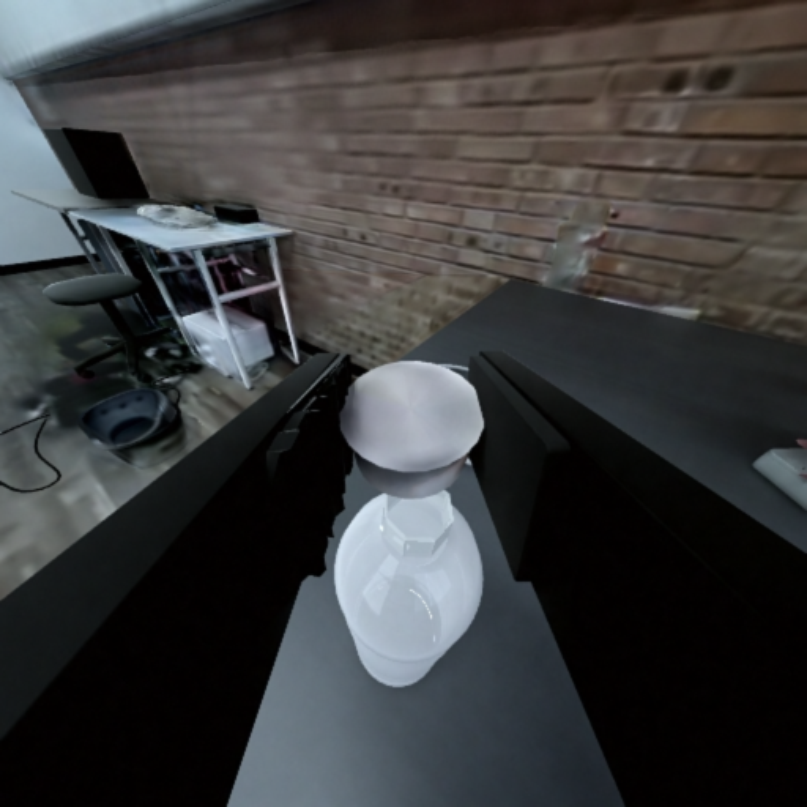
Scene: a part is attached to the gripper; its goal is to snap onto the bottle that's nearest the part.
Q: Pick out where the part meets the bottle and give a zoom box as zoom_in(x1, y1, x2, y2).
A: zoom_in(320, 390, 550, 620)
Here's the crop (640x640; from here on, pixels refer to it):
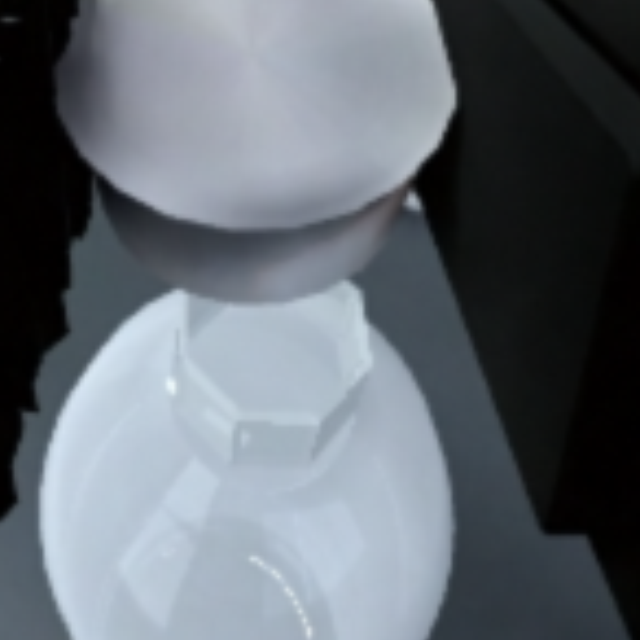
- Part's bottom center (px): (252, 156)
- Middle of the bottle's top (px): (272, 324)
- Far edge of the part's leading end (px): (269, 42)
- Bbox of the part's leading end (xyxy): [96, 41, 408, 305]
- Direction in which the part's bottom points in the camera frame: [0.01, 0.67, 0.74]
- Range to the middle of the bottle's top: 10.6 cm
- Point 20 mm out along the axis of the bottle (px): (287, 234)
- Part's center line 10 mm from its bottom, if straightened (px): (259, 85)
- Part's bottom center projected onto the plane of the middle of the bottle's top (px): (235, 320)
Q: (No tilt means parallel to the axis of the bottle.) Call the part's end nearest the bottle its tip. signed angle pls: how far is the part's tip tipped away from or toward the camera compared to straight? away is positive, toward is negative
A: +7°
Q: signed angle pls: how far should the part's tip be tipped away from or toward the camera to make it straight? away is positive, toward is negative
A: -7°
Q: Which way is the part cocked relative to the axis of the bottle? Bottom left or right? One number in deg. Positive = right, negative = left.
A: 2
